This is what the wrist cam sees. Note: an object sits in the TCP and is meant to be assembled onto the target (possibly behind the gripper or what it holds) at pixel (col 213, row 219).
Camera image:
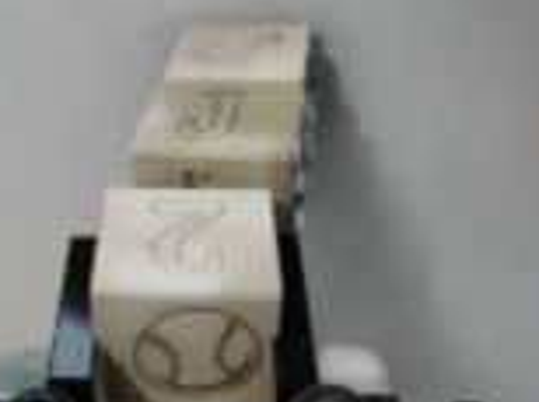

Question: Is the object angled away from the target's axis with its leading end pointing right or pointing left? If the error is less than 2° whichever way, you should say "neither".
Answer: Left

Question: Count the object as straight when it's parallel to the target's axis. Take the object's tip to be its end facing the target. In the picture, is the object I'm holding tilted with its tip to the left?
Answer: Yes

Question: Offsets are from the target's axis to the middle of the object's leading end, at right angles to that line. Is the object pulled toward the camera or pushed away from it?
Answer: pushed

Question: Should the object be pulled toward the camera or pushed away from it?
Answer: pulled

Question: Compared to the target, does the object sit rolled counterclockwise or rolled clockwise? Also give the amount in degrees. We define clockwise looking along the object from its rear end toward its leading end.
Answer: Clockwise, 4.6°

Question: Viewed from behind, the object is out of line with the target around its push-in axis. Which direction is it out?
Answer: Clockwise
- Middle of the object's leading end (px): x=187, y=249
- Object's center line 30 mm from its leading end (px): x=185, y=359
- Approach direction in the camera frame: [0.17, -0.37, 0.91]
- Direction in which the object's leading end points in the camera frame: [0.00, -0.38, 0.93]
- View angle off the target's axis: 36.5°
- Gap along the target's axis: 4.7 mm
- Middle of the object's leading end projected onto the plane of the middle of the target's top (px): x=191, y=235
